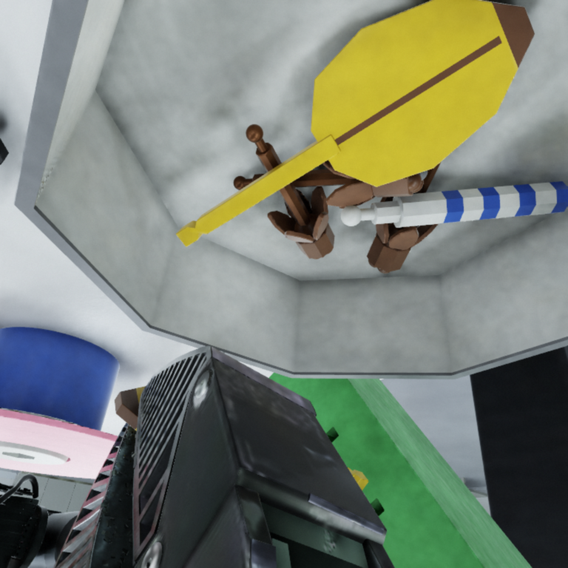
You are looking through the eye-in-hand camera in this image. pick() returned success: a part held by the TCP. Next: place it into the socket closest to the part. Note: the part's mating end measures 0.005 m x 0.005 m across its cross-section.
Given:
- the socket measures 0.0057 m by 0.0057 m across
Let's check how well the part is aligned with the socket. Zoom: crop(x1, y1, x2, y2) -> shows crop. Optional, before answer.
crop(320, 430, 420, 530)
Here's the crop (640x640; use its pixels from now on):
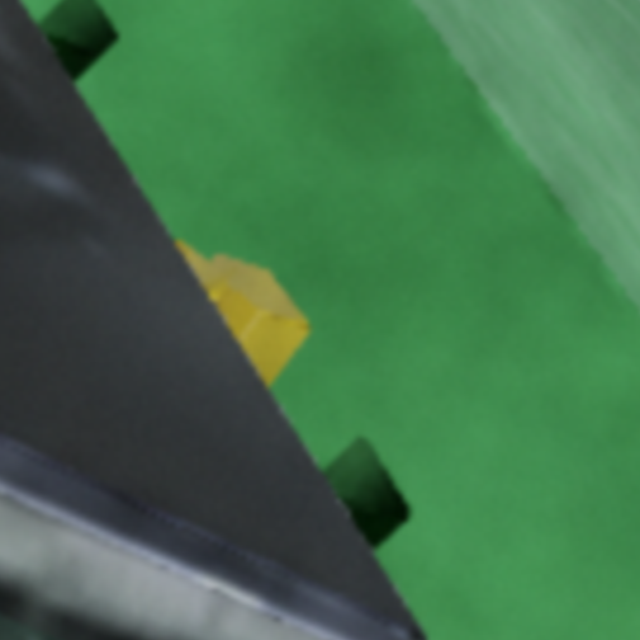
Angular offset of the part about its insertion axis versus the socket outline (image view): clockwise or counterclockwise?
counterclockwise
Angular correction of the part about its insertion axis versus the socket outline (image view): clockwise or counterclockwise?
clockwise
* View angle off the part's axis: 40°
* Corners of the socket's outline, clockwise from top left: (300, 491), (363, 432), (414, 514), (349, 574)
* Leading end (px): (267, 331)
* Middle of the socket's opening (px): (356, 502)
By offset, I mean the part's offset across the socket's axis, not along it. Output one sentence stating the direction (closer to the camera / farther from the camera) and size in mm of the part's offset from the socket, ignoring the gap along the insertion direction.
The part is 1.6 mm closer to the camera.
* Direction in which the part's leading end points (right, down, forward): [0.73, 0.44, 0.52]
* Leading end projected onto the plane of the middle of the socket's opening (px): (400, 374)
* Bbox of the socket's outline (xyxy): [300, 432, 414, 574]
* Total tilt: 7°
